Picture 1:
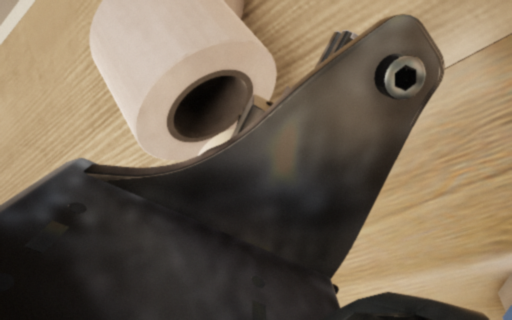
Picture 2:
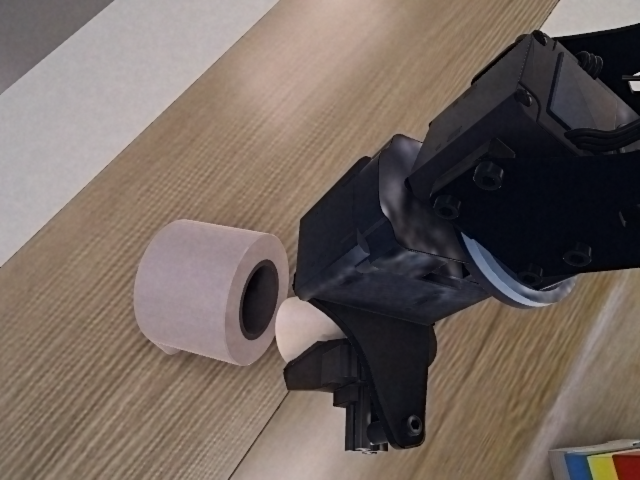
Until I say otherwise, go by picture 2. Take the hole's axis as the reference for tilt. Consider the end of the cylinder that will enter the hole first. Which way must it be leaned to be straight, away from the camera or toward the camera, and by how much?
Toward the camera, 12°
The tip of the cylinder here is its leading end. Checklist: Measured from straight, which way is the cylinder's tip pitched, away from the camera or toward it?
The tip is pitched 12° away from the camera.
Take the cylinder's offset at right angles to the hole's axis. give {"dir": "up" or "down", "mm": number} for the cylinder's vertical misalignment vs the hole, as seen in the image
{"dir": "down", "mm": 10.0}
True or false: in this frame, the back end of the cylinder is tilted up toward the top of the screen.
True
